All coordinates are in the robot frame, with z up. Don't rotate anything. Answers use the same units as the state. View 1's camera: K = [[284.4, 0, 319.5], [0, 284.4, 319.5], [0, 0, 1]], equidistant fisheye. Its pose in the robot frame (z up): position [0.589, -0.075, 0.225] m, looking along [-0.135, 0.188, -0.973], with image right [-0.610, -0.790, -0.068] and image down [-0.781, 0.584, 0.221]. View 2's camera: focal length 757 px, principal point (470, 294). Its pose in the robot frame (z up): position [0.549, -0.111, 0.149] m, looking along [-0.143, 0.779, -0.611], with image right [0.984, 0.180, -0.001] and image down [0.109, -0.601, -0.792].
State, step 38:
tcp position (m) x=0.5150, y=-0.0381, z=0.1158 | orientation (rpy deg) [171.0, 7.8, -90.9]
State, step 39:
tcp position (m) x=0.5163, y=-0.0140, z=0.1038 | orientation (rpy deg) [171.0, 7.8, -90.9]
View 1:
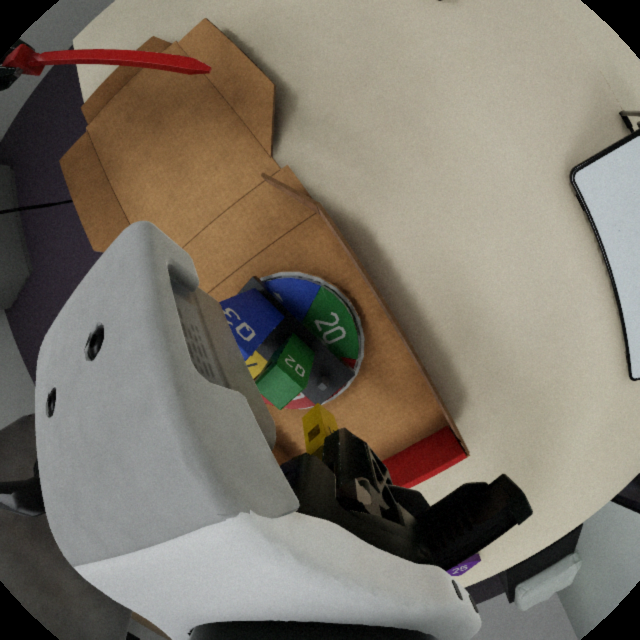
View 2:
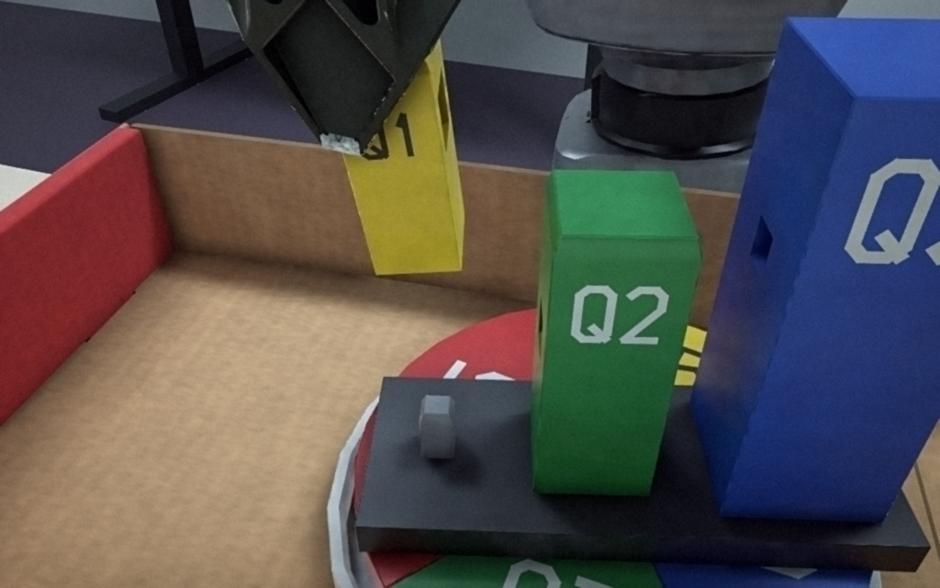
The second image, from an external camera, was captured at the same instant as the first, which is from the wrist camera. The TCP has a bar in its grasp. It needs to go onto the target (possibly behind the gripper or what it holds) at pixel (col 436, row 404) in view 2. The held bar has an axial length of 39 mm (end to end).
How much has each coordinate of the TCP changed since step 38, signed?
x=0.0013, y=0.0241, z=-0.0120

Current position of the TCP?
x=0.5163, y=-0.0140, z=0.1038

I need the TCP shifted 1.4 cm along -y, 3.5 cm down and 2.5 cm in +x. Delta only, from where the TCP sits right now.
x=0.0250, y=-0.0140, z=-0.0350

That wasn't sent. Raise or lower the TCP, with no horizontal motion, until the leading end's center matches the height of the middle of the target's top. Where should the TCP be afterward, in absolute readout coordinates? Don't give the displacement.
x=0.5163, y=-0.0140, z=0.0681
